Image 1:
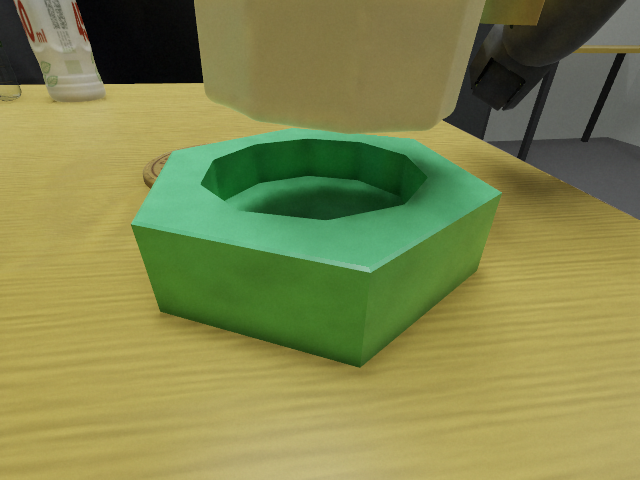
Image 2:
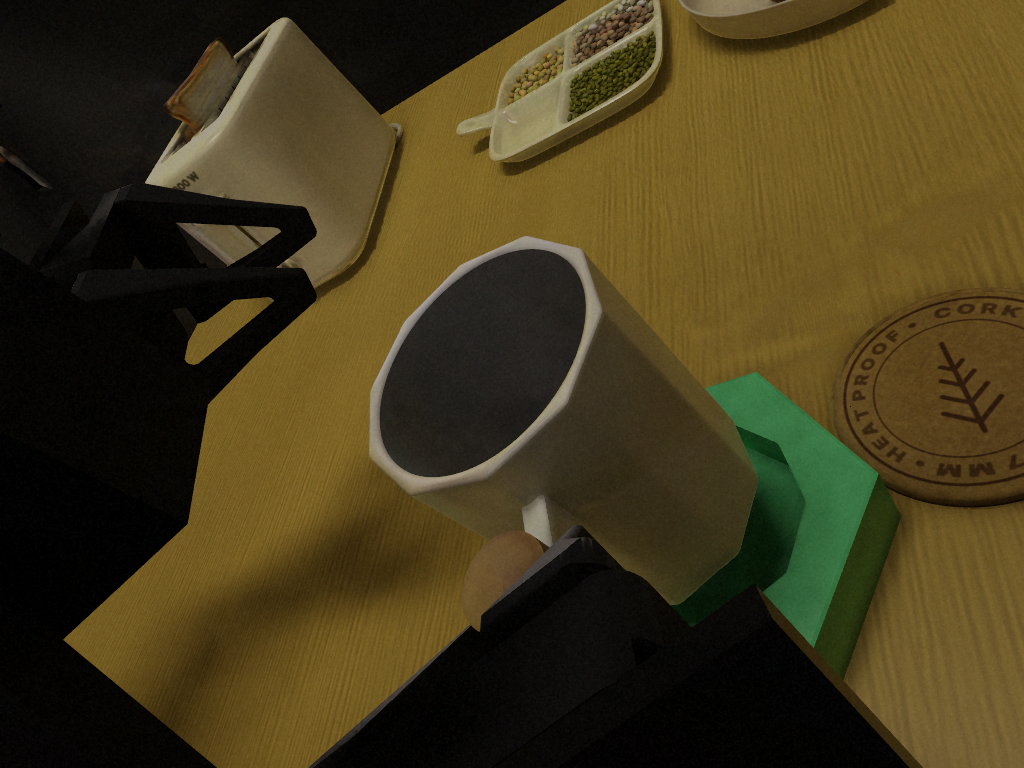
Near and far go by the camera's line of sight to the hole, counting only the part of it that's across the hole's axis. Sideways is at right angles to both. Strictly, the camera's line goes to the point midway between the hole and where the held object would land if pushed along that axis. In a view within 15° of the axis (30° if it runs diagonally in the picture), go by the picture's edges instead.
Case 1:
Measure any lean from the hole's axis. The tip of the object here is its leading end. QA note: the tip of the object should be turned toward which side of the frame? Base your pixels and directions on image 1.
Right
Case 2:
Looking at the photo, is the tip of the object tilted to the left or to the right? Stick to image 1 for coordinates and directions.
To the left.
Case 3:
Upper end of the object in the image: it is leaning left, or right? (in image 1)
right
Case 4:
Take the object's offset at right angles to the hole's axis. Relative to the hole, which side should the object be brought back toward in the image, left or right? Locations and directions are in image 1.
Left
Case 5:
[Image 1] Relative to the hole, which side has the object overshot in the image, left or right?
Right
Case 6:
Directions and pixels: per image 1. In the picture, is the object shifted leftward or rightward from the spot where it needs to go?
It's shifted rightward.
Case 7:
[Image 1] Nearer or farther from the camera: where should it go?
farther
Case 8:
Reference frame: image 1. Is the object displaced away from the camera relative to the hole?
No
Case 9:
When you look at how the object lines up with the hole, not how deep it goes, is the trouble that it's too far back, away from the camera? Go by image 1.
No
